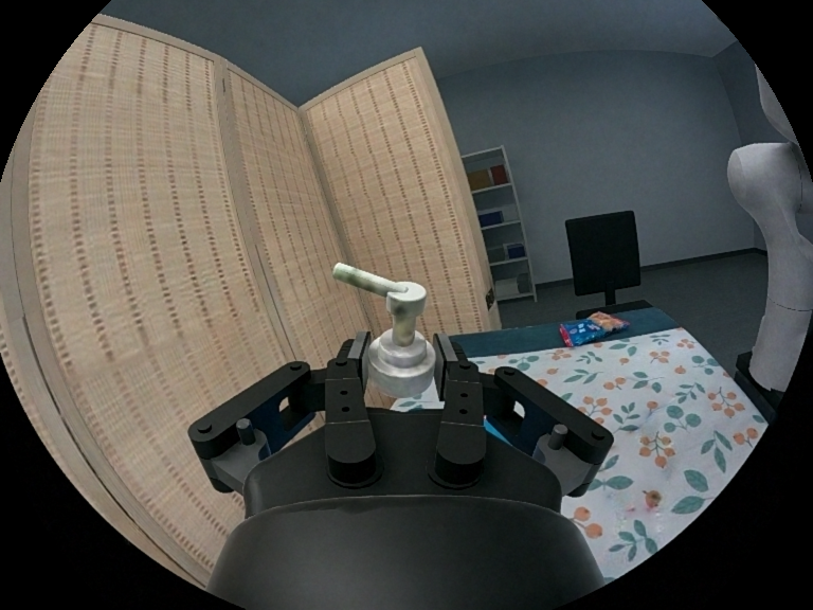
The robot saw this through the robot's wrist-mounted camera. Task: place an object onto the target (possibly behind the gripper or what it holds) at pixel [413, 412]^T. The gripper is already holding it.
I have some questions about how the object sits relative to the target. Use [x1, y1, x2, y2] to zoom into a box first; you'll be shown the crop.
[310, 310, 460, 460]
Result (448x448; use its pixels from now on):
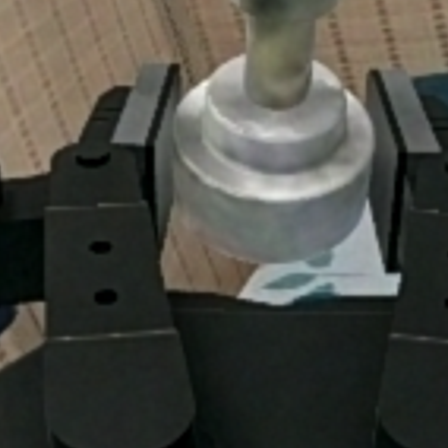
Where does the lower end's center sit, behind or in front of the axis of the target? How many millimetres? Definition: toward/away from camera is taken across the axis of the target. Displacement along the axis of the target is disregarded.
in front, 2.5 mm
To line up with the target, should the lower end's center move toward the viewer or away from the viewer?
away
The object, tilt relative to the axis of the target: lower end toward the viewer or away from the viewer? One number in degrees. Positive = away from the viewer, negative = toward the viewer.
+20.7
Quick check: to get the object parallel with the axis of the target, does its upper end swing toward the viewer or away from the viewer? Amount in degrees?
away, 20.7°
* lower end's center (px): [268, 192]
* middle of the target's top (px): [307, 307]
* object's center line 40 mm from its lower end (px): [283, 12]
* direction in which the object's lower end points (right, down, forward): [-0.07, 0.85, 0.52]
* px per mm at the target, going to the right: 4.9
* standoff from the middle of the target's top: 29.0 mm
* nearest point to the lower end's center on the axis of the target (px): [269, 186]
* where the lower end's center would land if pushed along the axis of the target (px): [307, 314]
